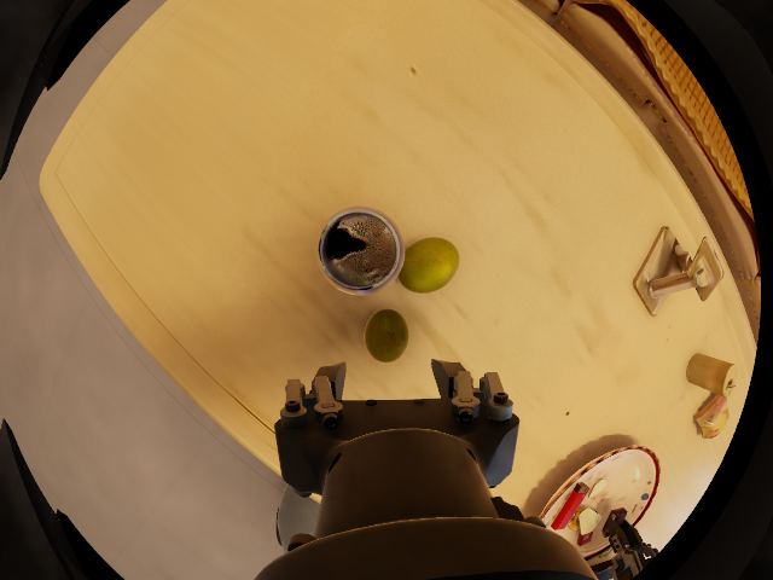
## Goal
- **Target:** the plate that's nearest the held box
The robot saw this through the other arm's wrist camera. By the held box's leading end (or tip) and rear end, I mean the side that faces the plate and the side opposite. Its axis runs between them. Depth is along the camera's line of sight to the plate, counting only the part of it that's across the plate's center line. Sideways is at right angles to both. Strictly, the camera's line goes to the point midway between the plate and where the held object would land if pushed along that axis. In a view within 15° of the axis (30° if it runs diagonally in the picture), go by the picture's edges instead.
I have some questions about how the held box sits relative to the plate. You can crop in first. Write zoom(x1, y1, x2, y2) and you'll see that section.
zoom(450, 300, 730, 580)
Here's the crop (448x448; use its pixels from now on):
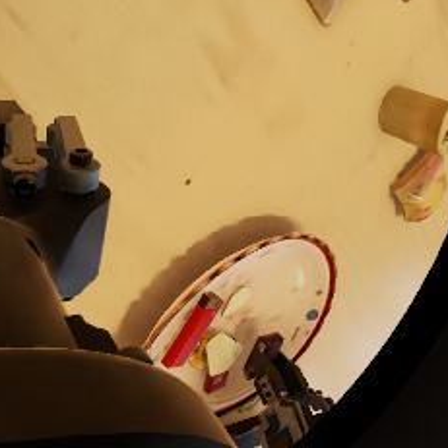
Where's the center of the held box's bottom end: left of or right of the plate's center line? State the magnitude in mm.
6.4 mm right
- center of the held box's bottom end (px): [260, 352]
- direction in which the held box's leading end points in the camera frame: [-0.02, -0.09, 1.00]
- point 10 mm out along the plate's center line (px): [247, 348]
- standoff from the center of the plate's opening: 4.9 mm
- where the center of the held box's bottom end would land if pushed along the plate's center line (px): [257, 349]
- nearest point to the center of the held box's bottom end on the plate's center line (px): [245, 345]
